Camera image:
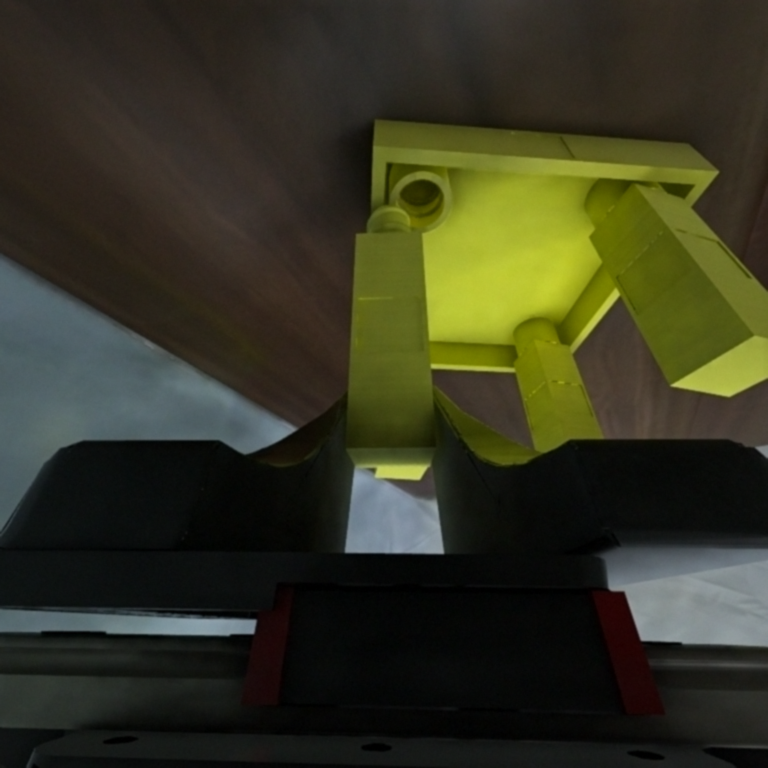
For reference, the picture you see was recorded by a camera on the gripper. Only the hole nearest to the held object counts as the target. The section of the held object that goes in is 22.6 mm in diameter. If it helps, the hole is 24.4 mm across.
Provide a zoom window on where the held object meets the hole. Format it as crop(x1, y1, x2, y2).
crop(260, 100, 500, 340)
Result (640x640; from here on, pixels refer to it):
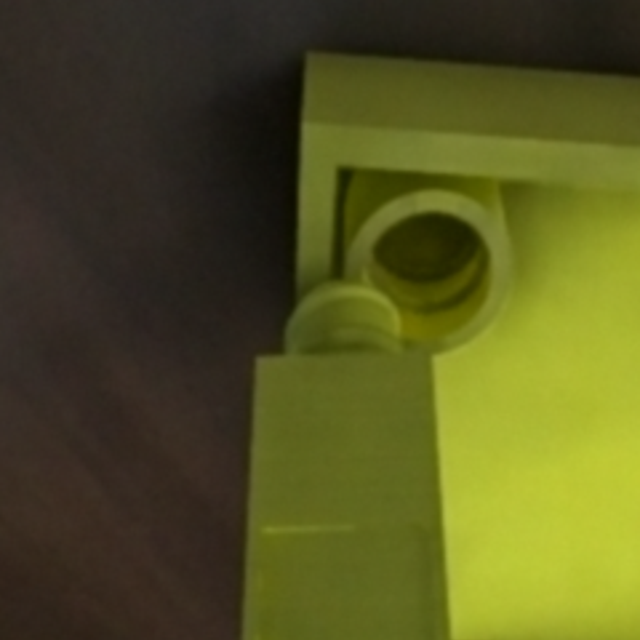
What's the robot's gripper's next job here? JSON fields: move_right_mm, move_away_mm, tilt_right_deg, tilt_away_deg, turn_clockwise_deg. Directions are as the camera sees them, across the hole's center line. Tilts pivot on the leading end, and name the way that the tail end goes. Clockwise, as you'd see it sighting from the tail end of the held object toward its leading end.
{"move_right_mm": 15.9, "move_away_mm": -5.2, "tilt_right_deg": 0, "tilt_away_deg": -9, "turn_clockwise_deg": 0}
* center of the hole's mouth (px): x=427, y=279
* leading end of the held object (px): x=346, y=323
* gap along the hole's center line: 4.0 mm
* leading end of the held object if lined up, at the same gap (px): x=428, y=290
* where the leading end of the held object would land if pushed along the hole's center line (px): x=346, y=312
